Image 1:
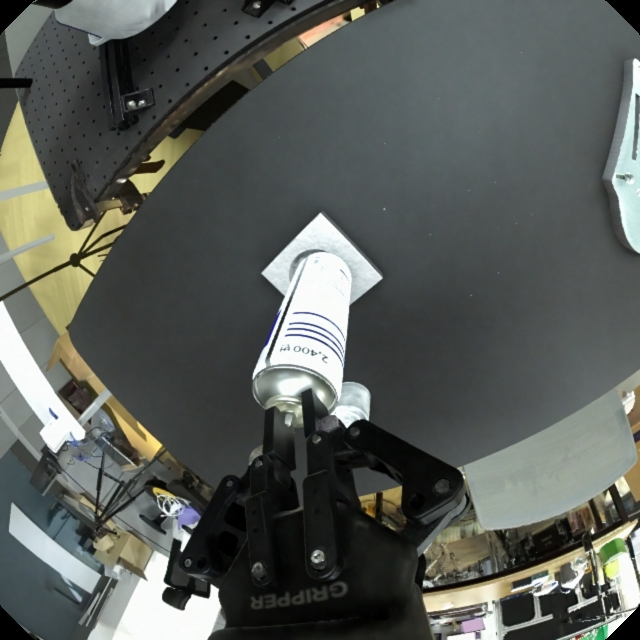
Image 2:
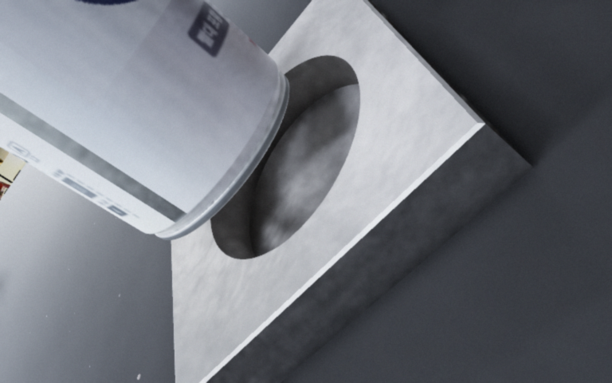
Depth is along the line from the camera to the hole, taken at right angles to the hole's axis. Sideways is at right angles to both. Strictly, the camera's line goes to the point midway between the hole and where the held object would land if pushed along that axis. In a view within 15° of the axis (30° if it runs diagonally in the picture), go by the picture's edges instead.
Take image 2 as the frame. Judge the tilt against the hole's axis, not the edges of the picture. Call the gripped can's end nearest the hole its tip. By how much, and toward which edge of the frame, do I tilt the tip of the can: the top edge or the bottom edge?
7° toward the top edge
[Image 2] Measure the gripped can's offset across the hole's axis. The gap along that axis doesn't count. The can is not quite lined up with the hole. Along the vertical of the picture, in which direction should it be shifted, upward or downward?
Upward
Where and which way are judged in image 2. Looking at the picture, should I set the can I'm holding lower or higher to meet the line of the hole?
higher
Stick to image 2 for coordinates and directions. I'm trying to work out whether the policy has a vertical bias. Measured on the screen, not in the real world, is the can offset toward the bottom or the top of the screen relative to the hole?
Bottom
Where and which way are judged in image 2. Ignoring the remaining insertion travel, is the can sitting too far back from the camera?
Yes.
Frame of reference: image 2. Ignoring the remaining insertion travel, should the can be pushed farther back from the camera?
No.
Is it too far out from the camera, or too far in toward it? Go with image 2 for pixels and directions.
Too far out from the camera, 8.3 mm.
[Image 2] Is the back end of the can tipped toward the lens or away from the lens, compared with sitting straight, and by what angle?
Away from the lens, 5°
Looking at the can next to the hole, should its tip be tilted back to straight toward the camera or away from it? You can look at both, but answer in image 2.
Its tip should be tilted back away from the camera.
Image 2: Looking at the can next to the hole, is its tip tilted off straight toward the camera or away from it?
Its tip is tilted off toward the camera.
